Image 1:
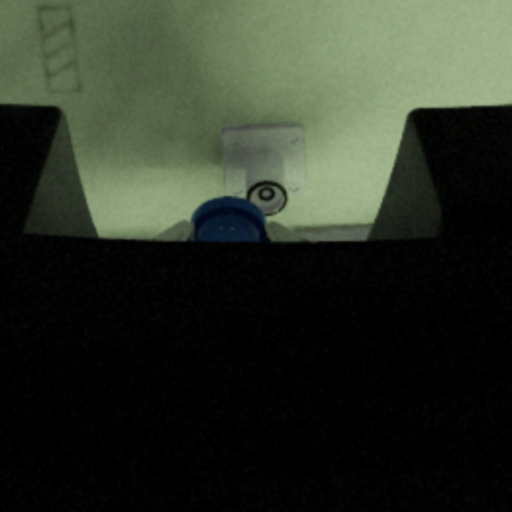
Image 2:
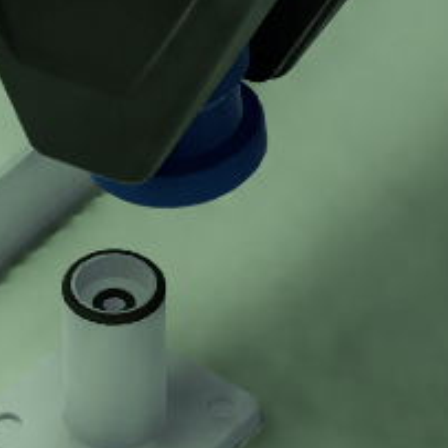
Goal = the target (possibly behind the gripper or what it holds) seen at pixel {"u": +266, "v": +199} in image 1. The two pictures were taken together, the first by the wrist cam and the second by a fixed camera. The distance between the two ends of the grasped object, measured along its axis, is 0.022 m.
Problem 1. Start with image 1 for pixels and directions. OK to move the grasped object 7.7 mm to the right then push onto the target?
No. Swing the grasped object's back end 7 degrees nearer to the camera, pivoting on its leading end. Then make that move, and slide it straight on.
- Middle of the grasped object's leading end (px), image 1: (228, 223)
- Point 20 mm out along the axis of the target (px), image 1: (270, 256)
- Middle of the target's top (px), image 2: (113, 283)
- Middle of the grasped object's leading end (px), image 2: (176, 152)
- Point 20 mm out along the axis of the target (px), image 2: (112, 100)
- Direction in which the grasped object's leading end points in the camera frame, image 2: [0.11, 0.76, 0.64]
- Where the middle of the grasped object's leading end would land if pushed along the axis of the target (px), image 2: (176, 232)
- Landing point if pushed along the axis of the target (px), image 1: (228, 200)
